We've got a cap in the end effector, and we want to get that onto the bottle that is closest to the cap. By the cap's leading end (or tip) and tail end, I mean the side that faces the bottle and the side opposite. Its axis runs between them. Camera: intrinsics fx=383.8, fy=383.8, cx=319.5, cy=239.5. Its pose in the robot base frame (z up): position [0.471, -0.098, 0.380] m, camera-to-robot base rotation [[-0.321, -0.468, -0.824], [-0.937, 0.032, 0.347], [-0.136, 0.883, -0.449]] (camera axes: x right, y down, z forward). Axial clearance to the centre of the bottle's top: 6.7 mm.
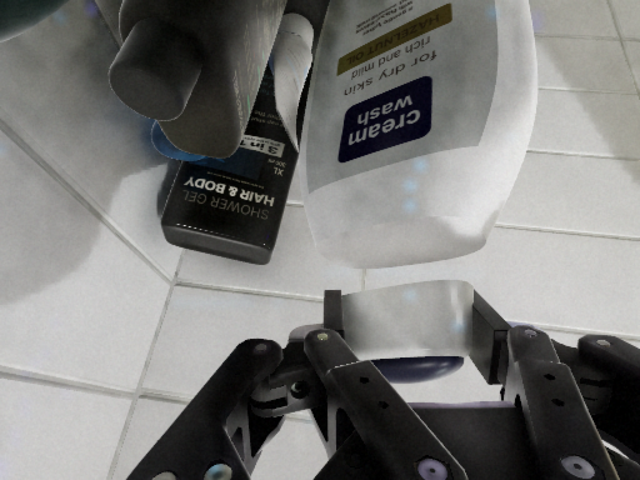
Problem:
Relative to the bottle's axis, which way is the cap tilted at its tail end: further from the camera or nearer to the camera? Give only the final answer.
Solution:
further

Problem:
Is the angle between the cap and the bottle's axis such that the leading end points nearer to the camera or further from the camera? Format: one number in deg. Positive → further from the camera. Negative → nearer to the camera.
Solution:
-6.7

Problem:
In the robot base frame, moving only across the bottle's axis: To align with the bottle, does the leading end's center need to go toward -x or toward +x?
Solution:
+x

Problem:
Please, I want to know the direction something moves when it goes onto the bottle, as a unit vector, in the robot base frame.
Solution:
[0.00, 0.00, -1.00]

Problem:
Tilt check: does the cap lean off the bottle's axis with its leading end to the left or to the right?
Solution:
left

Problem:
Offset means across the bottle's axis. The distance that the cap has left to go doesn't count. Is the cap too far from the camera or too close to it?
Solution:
Too far from the camera, by 32 mm.

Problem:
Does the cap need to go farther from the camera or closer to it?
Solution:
Closer to the camera, by 32 mm.

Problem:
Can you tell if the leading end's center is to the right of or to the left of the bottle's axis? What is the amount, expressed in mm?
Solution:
2 mm right

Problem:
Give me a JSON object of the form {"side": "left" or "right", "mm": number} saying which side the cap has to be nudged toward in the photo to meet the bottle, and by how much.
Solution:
{"side": "left", "mm": 2}

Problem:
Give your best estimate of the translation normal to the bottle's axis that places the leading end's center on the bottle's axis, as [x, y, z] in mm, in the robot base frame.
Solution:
[31.6, -3.2, 0.0]

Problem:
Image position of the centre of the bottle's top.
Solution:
(394, 246)

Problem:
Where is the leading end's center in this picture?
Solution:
(398, 295)

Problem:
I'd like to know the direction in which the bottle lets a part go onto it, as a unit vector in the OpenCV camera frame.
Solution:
[0.14, -0.88, 0.45]

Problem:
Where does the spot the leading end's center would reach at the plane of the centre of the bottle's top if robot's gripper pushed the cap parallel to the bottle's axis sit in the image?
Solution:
(398, 280)

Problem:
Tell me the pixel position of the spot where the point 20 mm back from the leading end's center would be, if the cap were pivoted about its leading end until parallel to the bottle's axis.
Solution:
(396, 343)

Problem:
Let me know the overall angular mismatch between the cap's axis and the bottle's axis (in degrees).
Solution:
10.0
